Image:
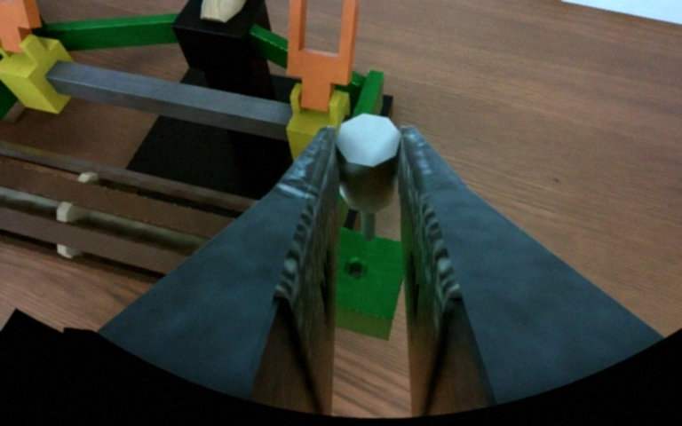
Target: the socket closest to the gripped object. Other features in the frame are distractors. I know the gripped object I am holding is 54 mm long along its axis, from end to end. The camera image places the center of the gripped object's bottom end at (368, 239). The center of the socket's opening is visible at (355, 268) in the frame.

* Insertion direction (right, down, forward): [0.04, 0.49, 0.87]
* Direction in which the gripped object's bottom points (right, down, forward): [0.06, 0.47, 0.88]

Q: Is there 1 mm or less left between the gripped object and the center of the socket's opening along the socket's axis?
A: No
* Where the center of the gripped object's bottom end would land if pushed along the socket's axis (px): (368, 250)
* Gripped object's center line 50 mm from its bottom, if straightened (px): (371, 144)

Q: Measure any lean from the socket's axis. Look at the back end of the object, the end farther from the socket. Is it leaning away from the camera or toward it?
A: Toward it

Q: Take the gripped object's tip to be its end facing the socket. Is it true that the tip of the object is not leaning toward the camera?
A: Yes

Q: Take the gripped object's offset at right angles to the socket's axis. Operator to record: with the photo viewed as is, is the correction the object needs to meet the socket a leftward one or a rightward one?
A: Leftward

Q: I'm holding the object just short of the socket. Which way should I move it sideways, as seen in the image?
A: Left.

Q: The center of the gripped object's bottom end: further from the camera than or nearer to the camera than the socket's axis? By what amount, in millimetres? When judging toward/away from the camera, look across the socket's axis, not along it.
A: Further, 6.5 mm

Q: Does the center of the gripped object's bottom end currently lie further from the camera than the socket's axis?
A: Yes

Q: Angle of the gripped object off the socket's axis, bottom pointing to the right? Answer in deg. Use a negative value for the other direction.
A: 1

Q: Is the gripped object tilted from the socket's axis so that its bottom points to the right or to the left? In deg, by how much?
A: Right, 1 deg
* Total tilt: 2 deg
